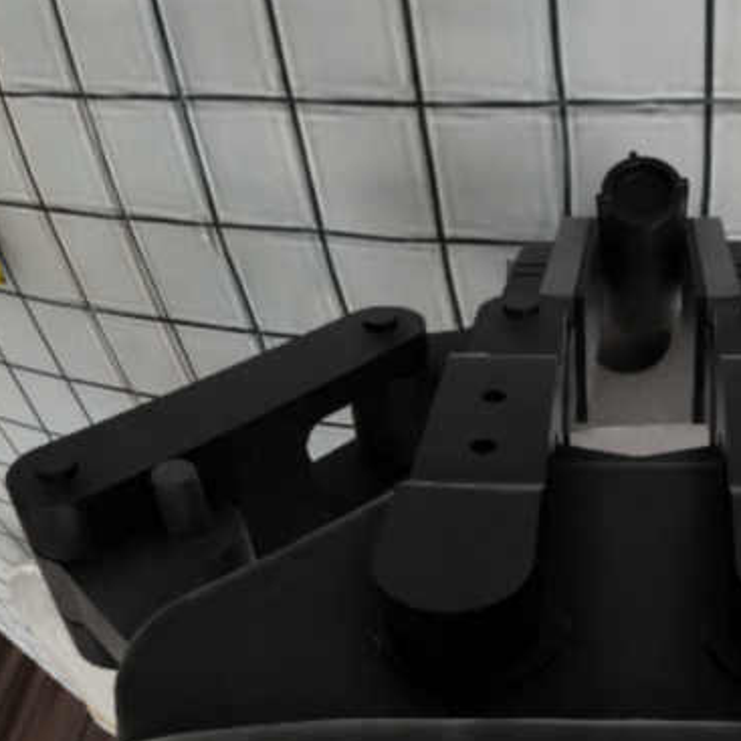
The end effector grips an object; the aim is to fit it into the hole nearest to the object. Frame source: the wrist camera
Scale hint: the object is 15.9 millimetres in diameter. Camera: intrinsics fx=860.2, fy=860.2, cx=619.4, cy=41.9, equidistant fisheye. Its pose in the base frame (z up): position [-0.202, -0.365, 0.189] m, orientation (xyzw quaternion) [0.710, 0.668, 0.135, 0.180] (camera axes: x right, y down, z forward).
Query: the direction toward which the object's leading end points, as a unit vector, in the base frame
[0.93, -0.06, -0.36]
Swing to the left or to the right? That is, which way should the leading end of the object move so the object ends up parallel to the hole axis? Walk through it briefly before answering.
Leading end at (642, 300)
30 mm back along its center line: (642, 226)
If it were straight, that would be at (631, 228)
The difference has a component of 11.5 px to the right
At about 5.76 px/mm, that's 11.5 / 5.76 = 2.0 mm
Its tail end leans asin(2.0 / 30) = 4° that way, so its leading end points to the left
=> Right
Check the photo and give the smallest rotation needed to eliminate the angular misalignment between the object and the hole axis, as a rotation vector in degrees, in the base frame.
[1, 1, 3]
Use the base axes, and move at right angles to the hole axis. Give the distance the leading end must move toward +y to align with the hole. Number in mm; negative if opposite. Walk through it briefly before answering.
Move to the right ≈ -4.1 mm, along [-0.06, 0.99, -0.15]
Move further from the camera ≈ -1.3 mm, along [-0.37, -0.17, -0.91]
y: -4.1 × 0.99 + -1.3 × -0.17 = -3.8 mm
=> -3.8
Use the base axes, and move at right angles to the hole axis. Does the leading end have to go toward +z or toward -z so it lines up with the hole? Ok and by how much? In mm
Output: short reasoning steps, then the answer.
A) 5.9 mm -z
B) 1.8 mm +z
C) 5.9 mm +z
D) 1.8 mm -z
Move to the right ≈ -4.1 mm, along [-0.06, 0.99, -0.15]
Move further from the camera ≈ -1.3 mm, along [-0.37, -0.17, -0.91]
z: -4.1 × -0.15 + -1.3 × -0.91 = 1.8 mm
=> B
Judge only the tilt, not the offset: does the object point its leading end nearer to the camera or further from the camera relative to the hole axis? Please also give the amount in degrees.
0°
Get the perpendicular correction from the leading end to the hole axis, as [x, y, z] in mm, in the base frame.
[0.7, -3.8, 1.8]
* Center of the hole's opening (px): (628, 333)
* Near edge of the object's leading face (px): (648, 335)
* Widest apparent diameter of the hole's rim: 87 px
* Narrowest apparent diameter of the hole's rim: 78 px
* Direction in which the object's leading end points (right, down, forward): [0.02, 0.68, 0.73]
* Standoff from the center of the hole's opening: 12.6 mm
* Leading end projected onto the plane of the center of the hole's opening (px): (646, 324)
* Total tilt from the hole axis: 4°
